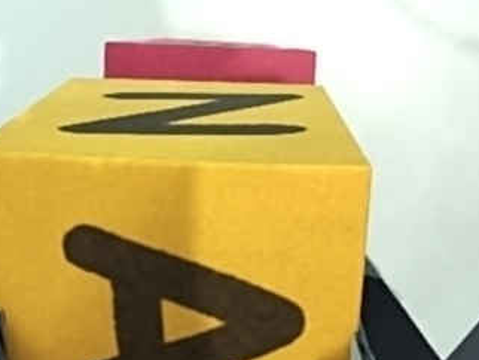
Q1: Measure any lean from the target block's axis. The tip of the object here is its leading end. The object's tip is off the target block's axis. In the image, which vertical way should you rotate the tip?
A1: Down

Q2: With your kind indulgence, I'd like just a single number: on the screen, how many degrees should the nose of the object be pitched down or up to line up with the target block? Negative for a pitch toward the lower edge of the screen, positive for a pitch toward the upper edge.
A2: -7°

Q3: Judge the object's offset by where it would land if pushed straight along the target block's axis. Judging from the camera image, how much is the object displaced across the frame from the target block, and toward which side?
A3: 1.4 mm toward the left

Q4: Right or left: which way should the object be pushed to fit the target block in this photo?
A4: It should be pushed to the right.

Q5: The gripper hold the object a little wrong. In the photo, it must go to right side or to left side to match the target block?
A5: Right side

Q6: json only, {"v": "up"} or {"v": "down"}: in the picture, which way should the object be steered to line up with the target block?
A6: {"v": "up"}
